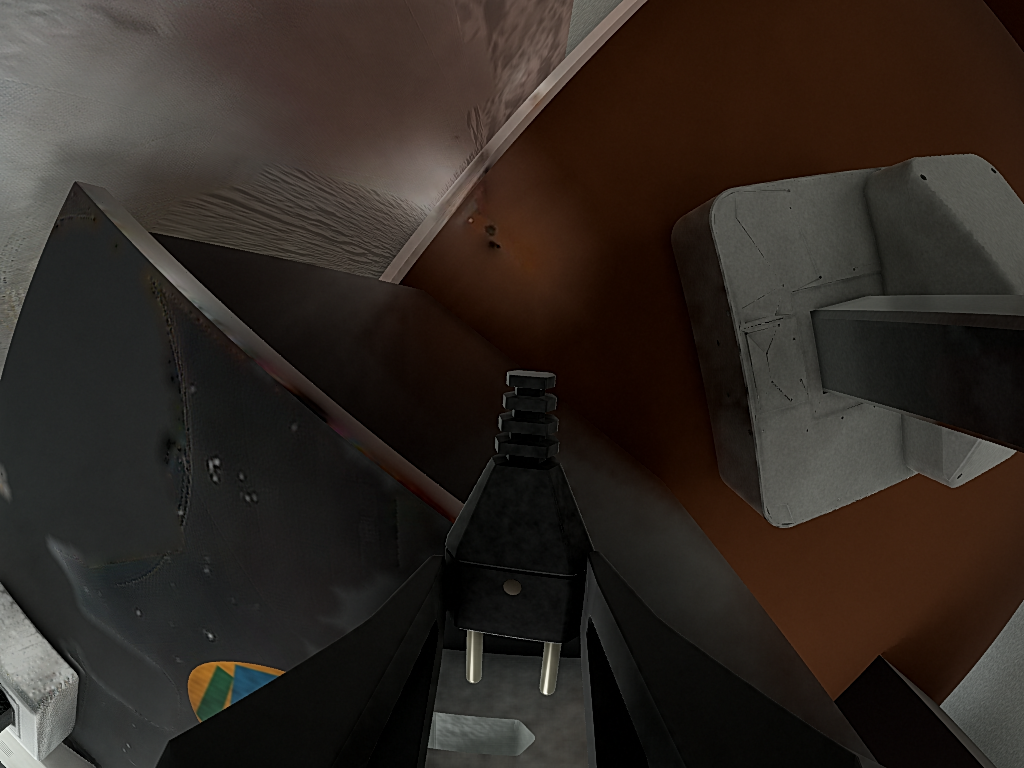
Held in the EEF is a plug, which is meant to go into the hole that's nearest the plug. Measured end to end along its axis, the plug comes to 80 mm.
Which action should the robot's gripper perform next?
Shift the plug 8.9 mm left and 2.5 mm away from the camera. Then push it straight in.
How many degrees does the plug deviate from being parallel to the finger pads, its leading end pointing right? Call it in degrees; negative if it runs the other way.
-1
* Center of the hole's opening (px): [473, 734]
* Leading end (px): [509, 687]
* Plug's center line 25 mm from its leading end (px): [515, 610]
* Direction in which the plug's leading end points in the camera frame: [-0.06, 0.99, 0.13]
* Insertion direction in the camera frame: [-0.07, 0.99, 0.13]
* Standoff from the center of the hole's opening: 22.1 mm
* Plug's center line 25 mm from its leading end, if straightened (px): [517, 610]
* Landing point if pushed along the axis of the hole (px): [504, 742]
